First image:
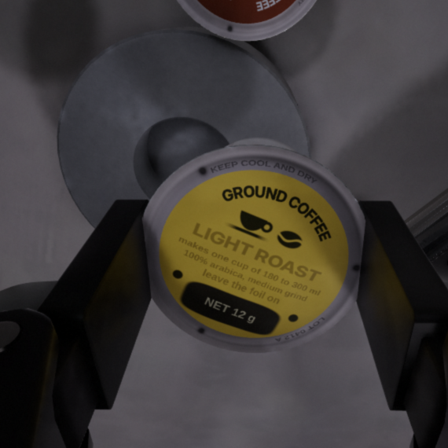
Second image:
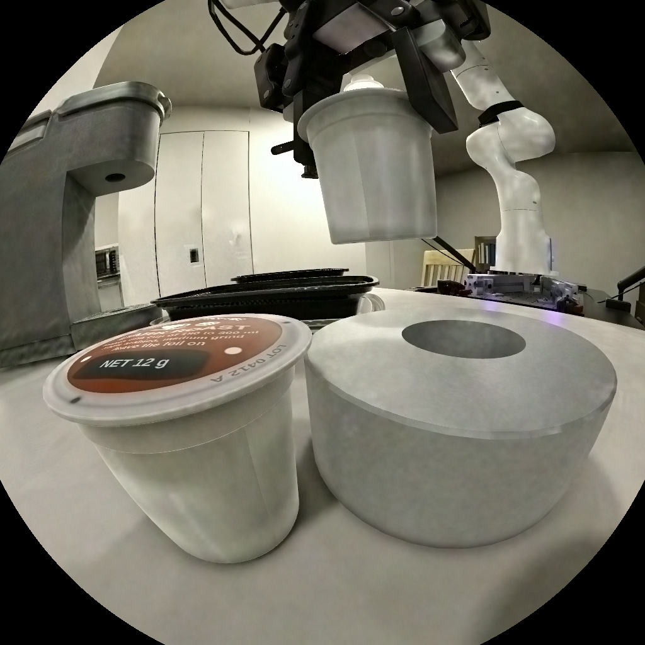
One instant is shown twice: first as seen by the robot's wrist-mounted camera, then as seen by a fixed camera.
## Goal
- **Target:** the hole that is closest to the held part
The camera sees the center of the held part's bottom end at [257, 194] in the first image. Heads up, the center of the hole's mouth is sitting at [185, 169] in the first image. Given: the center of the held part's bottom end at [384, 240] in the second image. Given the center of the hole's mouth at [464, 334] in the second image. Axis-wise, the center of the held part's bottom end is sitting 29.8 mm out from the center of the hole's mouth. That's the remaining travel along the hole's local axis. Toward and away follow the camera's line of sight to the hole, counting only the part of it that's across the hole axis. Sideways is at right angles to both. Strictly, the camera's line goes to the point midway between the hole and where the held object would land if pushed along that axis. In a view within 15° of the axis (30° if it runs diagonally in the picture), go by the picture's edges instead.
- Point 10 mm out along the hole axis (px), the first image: [181, 178]
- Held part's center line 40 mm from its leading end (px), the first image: [254, 251]
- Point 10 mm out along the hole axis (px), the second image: [466, 302]
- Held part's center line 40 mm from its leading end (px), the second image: [369, 135]
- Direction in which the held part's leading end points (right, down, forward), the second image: [0.12, 0.95, 0.29]
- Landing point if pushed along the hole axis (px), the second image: [386, 324]
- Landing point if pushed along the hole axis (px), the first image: [258, 163]
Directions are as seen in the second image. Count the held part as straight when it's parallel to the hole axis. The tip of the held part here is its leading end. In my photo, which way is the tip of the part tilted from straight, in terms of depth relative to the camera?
Away from the camera
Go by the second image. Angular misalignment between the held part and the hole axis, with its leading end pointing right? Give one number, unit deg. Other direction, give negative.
1.3
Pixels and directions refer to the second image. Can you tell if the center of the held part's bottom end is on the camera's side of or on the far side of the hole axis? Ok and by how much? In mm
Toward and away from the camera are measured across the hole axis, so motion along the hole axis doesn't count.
Far side, 9.9 mm
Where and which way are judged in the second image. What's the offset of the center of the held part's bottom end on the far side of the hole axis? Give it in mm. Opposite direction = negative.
9.9
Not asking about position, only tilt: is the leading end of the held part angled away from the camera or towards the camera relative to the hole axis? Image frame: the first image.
Away
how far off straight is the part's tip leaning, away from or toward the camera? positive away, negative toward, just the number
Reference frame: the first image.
+4.6°
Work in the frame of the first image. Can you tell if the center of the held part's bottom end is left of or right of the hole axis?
Right
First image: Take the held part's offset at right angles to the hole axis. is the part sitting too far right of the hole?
yes
